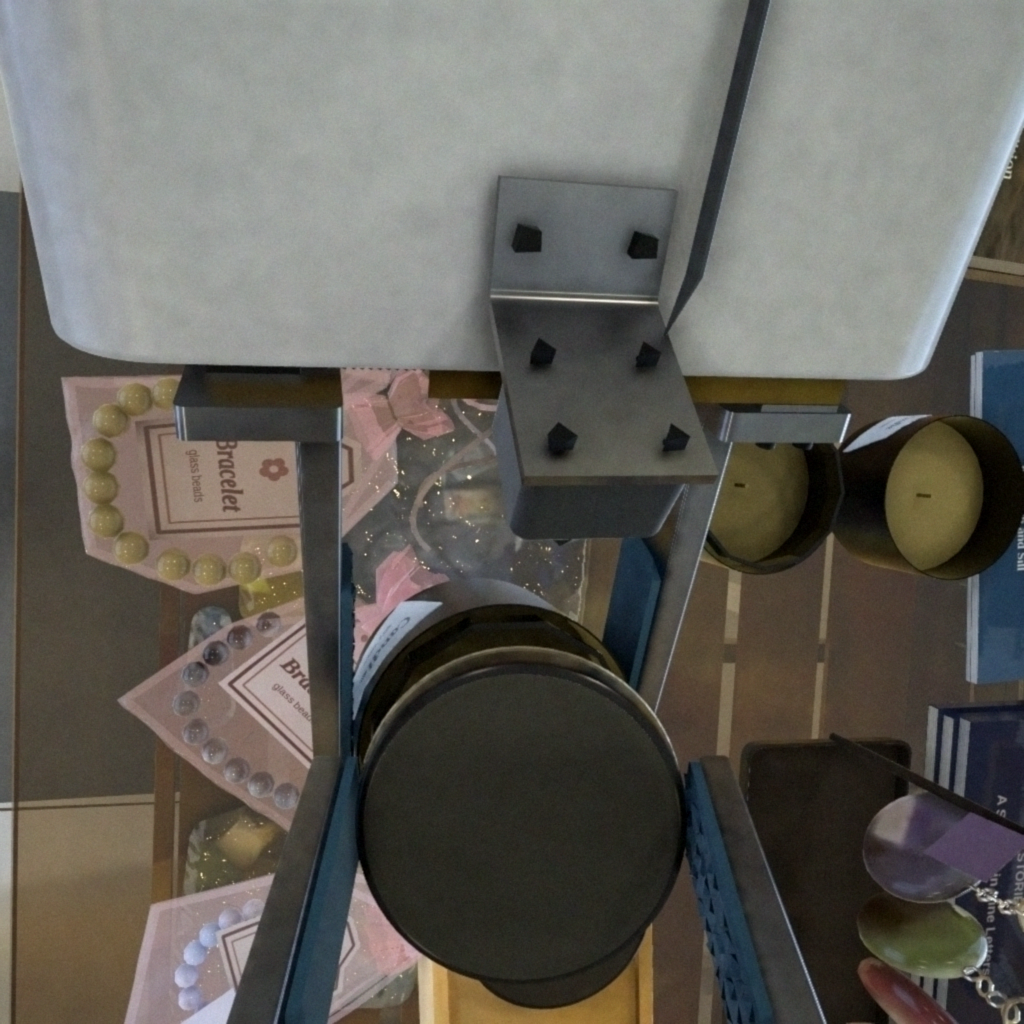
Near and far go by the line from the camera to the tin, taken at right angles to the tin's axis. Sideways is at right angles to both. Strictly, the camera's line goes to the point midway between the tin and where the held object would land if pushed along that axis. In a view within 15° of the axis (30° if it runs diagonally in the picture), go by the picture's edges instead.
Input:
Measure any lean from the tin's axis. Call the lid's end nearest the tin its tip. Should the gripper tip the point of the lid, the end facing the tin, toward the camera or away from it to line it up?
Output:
Toward the camera

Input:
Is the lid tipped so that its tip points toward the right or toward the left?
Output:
Its tip points toward the right.

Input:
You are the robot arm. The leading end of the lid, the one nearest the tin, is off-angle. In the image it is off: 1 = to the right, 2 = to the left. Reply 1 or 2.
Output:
1

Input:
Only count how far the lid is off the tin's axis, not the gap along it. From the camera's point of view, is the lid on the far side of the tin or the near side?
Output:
The far side

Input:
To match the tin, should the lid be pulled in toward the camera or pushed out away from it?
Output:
Pulled in
